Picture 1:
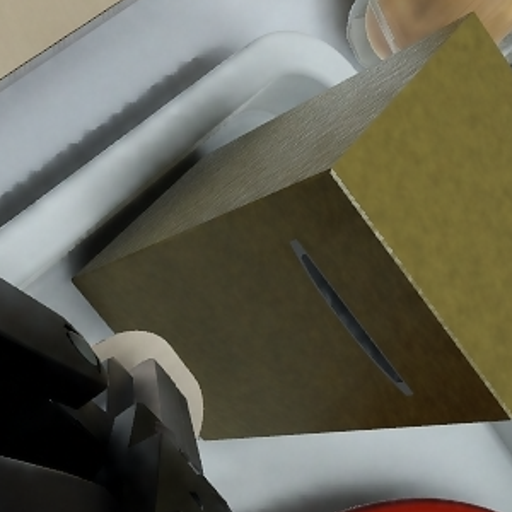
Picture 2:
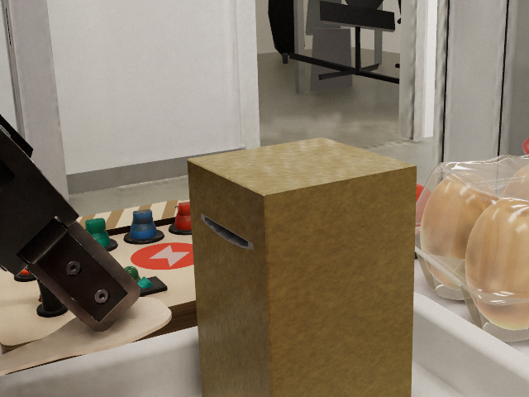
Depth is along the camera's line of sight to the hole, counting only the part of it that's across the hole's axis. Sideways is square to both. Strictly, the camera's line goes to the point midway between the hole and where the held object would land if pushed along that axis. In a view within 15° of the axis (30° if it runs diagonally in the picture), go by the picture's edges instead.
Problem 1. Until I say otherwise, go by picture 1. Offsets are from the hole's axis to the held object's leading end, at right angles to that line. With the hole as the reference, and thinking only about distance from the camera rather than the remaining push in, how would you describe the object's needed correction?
Closer to the camera

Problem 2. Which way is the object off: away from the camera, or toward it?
away

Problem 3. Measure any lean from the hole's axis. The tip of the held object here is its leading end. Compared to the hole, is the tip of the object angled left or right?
Right.

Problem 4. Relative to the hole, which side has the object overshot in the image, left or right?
Left

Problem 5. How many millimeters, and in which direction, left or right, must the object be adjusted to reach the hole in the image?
20 mm, right

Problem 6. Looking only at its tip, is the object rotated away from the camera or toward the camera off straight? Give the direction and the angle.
Toward the camera, 4°
